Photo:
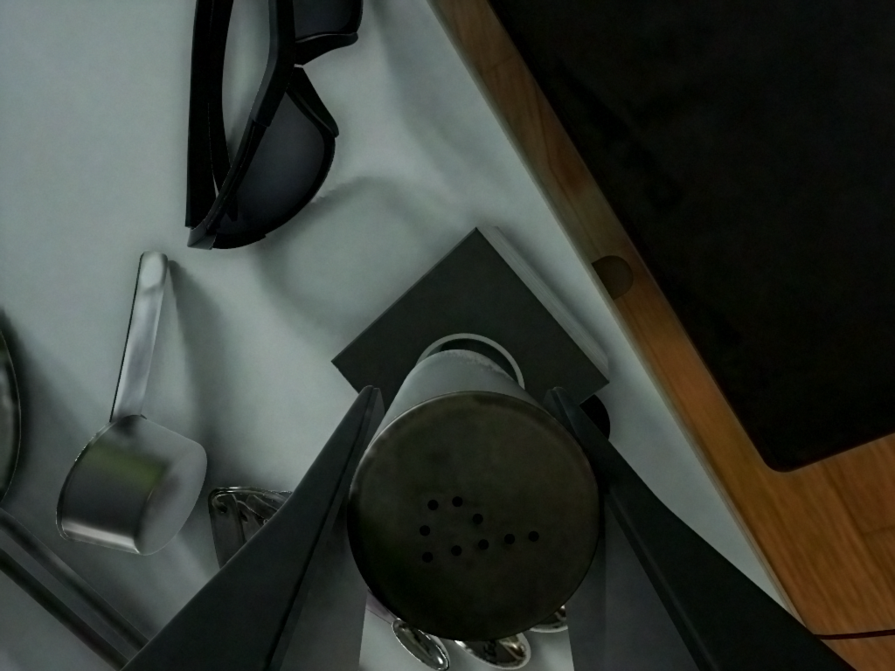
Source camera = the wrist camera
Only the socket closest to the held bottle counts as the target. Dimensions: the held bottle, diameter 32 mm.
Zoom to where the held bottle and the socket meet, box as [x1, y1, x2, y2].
[210, 171, 710, 671]
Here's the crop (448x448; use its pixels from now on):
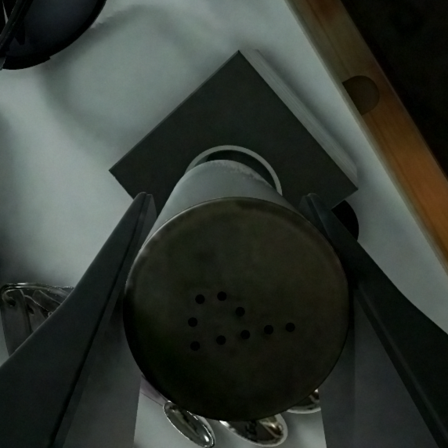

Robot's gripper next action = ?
Swing the held bottle's back end 15° left and 9° down in the image, pivoting on its leading end. Move the held bottle 3.0 mm left and 2.2 mm down in the image. Then guide it straight in.
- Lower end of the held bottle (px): (221, 213)
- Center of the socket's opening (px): (230, 196)
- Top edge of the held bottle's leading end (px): (221, 159)
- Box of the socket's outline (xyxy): [185, 149, 277, 241]
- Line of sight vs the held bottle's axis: 10°
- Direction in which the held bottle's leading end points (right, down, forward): [-0.01, -0.04, 1.00]
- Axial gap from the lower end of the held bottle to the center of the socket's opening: 25.2 mm
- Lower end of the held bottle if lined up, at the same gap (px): (212, 220)
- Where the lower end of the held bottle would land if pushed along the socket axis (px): (239, 190)
